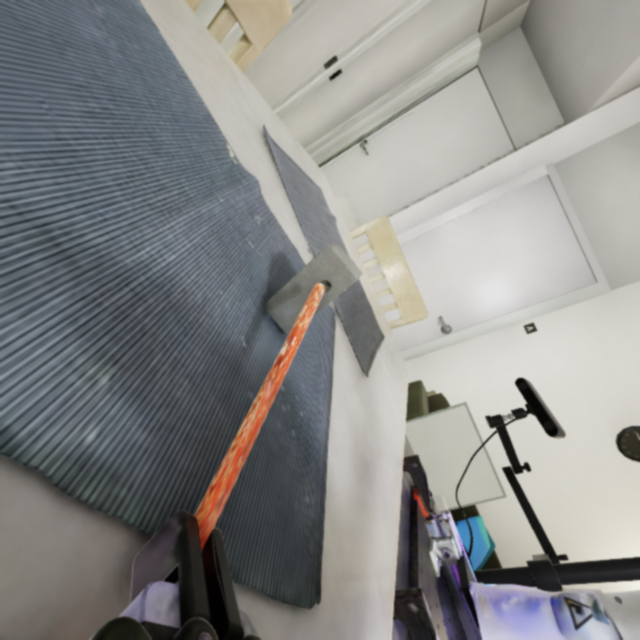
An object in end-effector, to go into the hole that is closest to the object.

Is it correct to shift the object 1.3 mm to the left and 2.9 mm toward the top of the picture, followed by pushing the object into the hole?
No. That move goes the wrong way. Tilt the object's back end 4 degrees to the right and 25 degrees toward the top of the picture, pivoting on its leading end. Shift the object 1.3 mm to the left and 2.9 mm toward the bottom of the picture. Then push it straight in.
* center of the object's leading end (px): (320,287)
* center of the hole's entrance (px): (325,286)
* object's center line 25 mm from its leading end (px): (309,308)
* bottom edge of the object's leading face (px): (320,292)
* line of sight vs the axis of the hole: 16 degrees
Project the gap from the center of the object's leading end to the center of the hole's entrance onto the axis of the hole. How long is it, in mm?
Hard to tell from this far: about 2 to 26 mm. A closer look would settle it.
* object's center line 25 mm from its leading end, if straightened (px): (311,294)
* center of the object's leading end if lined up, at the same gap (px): (318,291)
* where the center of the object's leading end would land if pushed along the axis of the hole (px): (326,282)
